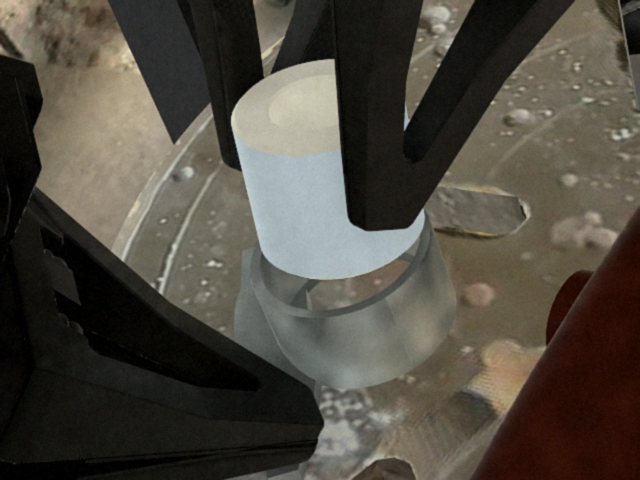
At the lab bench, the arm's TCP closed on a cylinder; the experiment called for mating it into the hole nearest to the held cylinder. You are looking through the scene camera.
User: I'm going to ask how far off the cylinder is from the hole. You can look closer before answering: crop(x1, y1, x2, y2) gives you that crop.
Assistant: crop(180, 70, 540, 430)
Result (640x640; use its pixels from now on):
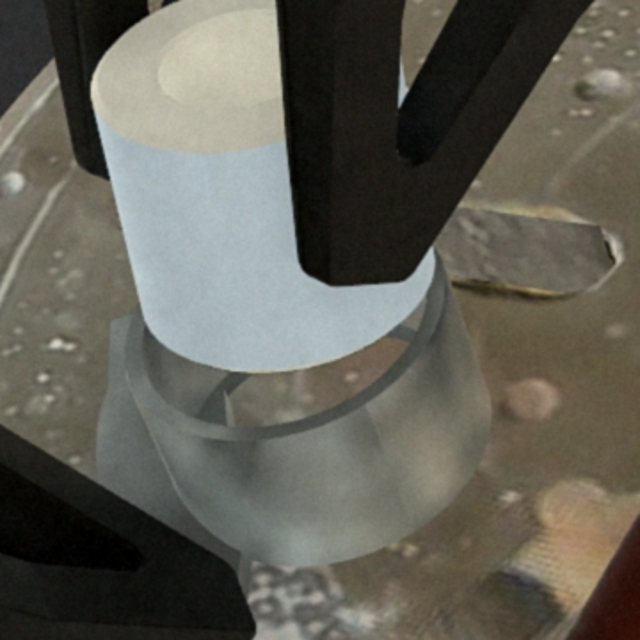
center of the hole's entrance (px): (283, 316)
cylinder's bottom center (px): (289, 290)
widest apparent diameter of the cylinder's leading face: 295 px
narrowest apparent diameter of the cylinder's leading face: 169 px
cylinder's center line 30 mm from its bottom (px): (245, 73)
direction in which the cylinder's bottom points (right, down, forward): [0.17, 0.80, 0.57]
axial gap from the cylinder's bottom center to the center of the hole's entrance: 4.8 mm
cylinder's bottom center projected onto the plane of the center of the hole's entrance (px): (300, 318)
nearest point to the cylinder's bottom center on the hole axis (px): (272, 288)
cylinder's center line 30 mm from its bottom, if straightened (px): (214, 100)
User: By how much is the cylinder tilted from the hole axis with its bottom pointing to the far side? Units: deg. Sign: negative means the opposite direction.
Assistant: -6
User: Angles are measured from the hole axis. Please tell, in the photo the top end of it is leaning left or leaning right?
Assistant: right
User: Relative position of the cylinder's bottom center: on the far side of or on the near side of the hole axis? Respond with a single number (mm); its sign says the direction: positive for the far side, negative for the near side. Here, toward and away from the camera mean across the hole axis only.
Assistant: -1.4
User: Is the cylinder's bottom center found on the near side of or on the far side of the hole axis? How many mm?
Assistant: near side, 1.4 mm
